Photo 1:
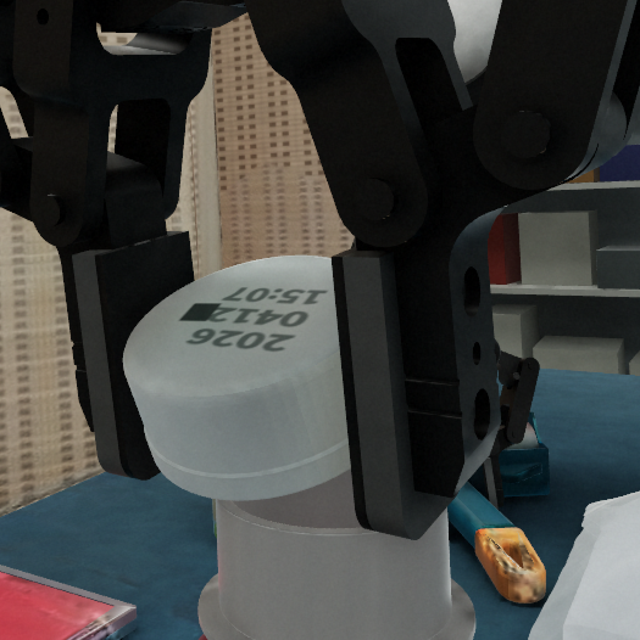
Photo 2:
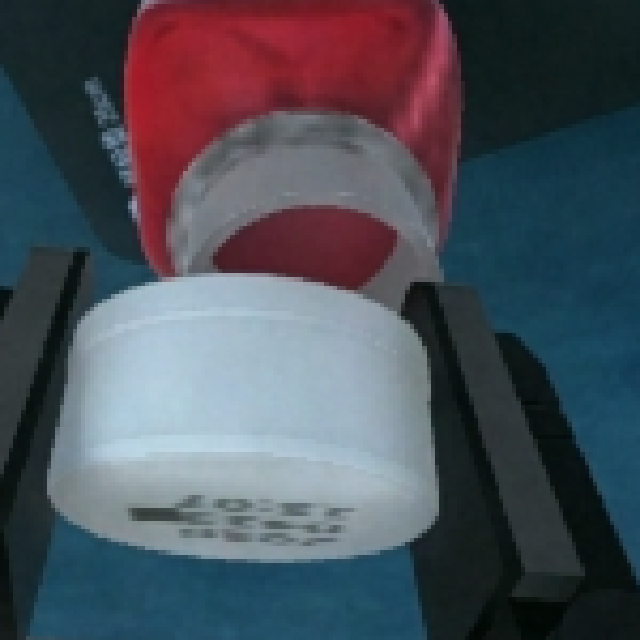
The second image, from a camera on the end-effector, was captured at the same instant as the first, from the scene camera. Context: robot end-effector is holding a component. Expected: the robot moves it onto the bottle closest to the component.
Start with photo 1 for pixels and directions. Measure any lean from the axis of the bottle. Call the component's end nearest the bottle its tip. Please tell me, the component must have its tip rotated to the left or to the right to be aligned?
To the left.
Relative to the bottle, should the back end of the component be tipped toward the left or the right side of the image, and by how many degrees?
Toward the right side, 12 degrees
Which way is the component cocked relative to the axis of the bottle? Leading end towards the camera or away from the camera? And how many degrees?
away, 21°
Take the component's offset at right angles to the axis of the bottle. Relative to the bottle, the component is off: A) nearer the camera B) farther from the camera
B
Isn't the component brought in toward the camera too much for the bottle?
No
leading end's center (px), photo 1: (275, 409)
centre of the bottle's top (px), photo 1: (328, 487)
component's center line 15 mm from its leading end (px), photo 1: (249, 326)
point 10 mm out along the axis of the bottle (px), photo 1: (325, 420)
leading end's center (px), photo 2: (247, 362)
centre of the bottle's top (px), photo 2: (312, 307)
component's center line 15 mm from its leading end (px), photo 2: (241, 500)
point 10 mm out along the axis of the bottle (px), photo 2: (319, 360)
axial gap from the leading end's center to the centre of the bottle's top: 10.9 mm
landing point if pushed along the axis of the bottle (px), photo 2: (247, 305)
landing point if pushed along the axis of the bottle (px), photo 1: (278, 479)
